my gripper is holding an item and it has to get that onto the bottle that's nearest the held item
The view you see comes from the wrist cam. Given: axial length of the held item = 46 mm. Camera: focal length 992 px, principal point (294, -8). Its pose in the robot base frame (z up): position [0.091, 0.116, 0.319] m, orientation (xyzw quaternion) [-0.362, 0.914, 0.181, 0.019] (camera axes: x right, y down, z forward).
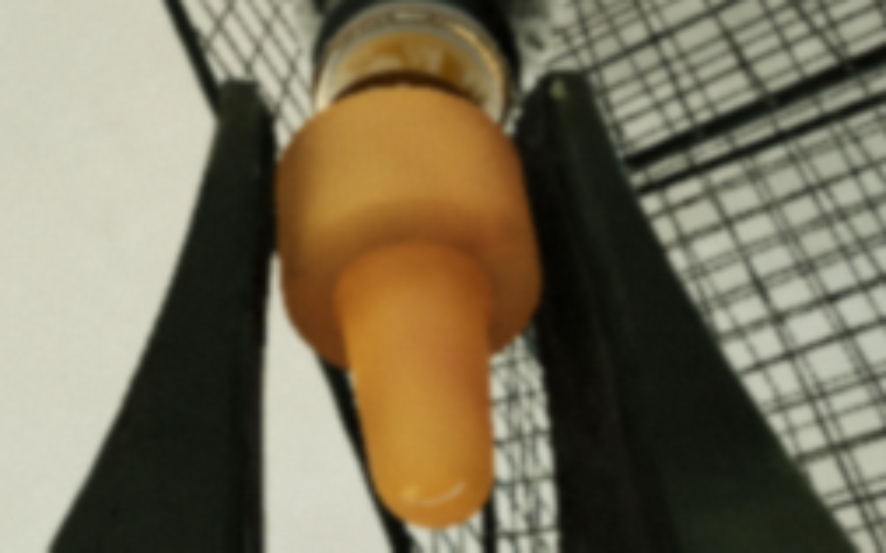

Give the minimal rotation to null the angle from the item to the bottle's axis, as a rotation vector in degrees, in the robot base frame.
[2, 14, 0]

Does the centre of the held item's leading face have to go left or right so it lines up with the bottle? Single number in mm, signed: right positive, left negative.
0

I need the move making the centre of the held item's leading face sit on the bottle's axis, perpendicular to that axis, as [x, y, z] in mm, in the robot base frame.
[-0.5, 0.0, 0.0]

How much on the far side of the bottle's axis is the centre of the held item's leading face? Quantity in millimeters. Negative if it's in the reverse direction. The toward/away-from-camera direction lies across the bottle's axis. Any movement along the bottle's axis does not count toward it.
0

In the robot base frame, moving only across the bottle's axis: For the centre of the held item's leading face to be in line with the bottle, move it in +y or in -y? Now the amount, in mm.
0 mm

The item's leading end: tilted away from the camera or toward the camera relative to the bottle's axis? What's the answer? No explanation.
toward

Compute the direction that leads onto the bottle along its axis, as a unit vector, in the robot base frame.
[0.00, 0.00, -1.00]

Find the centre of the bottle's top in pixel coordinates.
(404, 153)

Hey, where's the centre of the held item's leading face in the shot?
(397, 185)

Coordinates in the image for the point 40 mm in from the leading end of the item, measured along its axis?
(429, 460)

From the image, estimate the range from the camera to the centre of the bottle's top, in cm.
14.2 cm

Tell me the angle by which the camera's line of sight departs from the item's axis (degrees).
41°

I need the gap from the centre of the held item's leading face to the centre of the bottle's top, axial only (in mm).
10 mm

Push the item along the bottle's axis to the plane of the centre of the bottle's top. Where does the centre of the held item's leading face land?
(402, 151)
